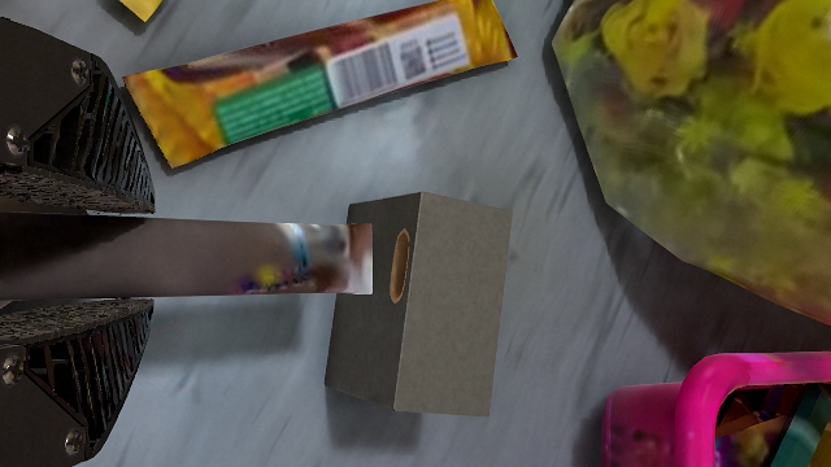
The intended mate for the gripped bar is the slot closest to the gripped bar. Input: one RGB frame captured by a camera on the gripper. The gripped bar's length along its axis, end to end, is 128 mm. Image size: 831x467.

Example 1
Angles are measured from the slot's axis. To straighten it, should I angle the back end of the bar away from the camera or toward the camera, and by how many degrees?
Away from the camera, 10 degrees
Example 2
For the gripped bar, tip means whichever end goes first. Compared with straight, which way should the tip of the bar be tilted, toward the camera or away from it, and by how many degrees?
Toward the camera, 10°
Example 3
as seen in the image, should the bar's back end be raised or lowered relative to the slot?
it should be raised.
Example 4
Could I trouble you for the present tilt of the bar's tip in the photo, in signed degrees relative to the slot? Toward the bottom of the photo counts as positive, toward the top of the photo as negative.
-7°
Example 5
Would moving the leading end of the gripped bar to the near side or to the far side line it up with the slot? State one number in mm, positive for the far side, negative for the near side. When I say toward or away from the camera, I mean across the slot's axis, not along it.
14.6
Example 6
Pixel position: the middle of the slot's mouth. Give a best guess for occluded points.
(399, 265)
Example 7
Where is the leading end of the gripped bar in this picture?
(372, 258)
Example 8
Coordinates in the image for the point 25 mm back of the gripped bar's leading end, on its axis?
(302, 258)
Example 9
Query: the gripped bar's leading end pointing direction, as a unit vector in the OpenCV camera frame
[0.78, 0.03, 0.62]
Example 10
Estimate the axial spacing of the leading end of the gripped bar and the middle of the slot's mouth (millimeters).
17.6
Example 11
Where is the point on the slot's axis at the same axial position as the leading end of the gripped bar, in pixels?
(353, 257)
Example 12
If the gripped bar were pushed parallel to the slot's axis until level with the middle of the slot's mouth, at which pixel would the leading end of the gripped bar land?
(420, 266)
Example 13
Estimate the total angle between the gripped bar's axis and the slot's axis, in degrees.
13
